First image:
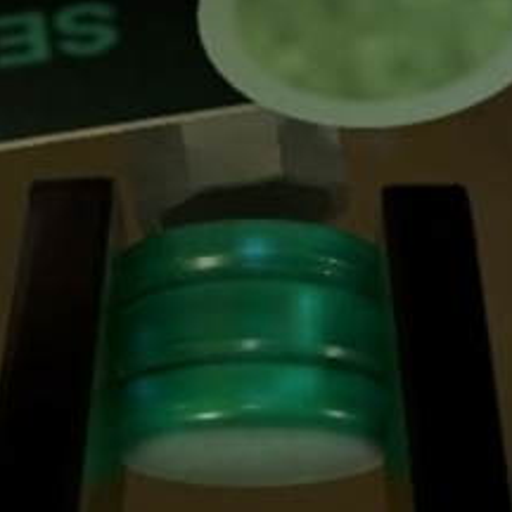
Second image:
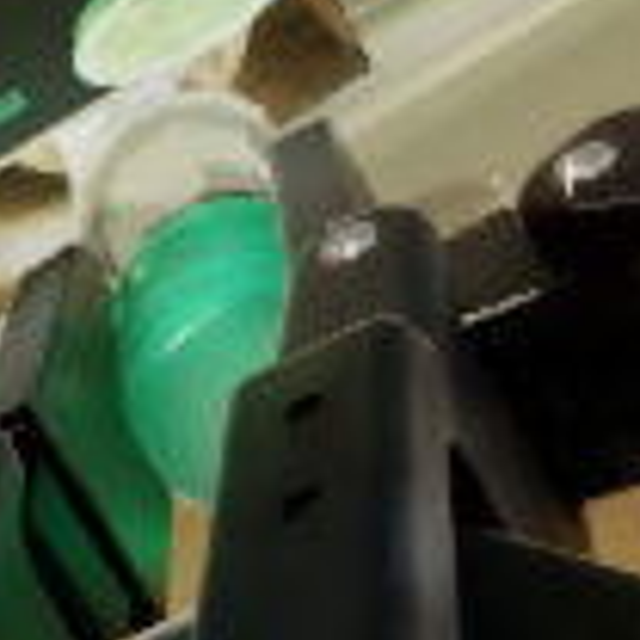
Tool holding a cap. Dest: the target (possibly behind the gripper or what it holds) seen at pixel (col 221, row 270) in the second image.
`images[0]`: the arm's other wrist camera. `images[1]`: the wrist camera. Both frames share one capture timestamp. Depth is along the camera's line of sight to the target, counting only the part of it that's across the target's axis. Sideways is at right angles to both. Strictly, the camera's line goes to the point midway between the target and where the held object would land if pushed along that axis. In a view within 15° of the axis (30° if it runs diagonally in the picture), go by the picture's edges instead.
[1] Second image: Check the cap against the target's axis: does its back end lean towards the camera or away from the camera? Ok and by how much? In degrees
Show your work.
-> Leading end at (234, 302)
10 mm back along its center line: (246, 364)
If it were straight, that would be at (264, 363)
The difference has a component of 6.2 px towards the camera
At about 8.18 px/mm, that's 6.2 / 8.18 = 0.8 mm
Its back end leans asin(0.8 / 10) = 5° that way, so its leading end points away from the camera
=> 5° towards
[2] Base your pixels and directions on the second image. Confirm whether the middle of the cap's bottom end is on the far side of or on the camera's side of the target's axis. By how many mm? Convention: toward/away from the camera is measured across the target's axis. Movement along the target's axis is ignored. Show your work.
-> The second image: leading end at (234, 302), target at (221, 270)
The first image: leading end at (249, 270), target at (244, 216)
Let g be the gap along the axis, d the offset away from the second image's camera, and s the offset to the right in the second image
s ≈ -0.2 mm
In the second image it looks 3.4 mm out along the axis: 0.61 g + 0.79 d = 3.4
In the first image it looks 4.9 mm out along the axis: 0.95 g + 0.31 d + 0.04 s = 4.9
Solving: g = 5.0 mm, d = 0.4 mm
=> 0.4 mm to the far side
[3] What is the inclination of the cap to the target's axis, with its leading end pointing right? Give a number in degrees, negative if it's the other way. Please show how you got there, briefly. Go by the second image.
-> Leading end at (234, 302)
10 mm back along its center line: (246, 364)
If it were straight, that would be at (264, 363)
The difference has a component of 16.4 px left
At about 10.32 px/mm, that's 16.4 / 10.32 = 1.6 mm
Its back end leans asin(1.6 / 10) = 9° that way, so its leading end points right
=> 9
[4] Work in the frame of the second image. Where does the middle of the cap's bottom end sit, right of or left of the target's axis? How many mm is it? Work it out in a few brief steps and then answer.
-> Leading end at (234, 302), target at (221, 270)
Gap along the axis ≈ 5.1 mm
Pushed straight on, it lands at (220, 274)
Its miss has a component of 2.2 px left
Scale that way ≈ 9.46 px/mm
Offset = 2.2 / 9.46 = 0.2 mm
=> 0.2 mm left
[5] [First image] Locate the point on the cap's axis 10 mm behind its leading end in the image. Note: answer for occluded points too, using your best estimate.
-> (249, 377)
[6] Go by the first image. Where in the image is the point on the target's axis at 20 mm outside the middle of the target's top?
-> (279, 433)
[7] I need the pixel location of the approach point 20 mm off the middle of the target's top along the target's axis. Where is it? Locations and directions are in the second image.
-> (281, 391)
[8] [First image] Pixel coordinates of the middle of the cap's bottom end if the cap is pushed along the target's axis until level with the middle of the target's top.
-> (241, 218)
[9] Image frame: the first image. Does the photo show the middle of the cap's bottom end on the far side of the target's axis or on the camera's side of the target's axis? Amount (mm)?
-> 0.4 mm to the far side
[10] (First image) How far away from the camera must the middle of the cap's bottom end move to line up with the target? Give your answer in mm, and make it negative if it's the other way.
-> -0.4
